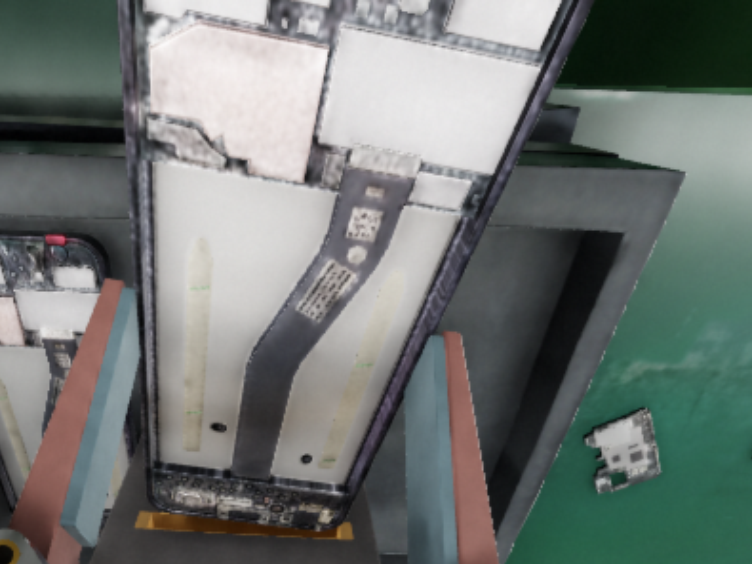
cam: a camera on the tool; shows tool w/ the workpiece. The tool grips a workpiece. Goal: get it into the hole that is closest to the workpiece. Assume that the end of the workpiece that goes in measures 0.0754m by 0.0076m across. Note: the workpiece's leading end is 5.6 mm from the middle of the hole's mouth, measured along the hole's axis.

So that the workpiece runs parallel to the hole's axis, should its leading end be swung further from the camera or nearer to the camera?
Nearer

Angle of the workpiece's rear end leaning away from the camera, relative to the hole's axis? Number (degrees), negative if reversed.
-11.9

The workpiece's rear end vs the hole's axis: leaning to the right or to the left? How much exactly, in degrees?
Right, 5.7 deg
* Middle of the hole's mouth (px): (244, 525)
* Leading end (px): (245, 515)
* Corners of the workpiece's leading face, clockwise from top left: (162, 497), (326, 517), (327, 533), (159, 513)
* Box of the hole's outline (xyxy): [146, 512, 341, 538]
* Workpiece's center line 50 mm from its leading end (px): (263, 427)
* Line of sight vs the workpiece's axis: 34.6 deg
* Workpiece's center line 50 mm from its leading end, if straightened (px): (248, 406)
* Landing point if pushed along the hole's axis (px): (244, 525)
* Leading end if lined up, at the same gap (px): (244, 515)
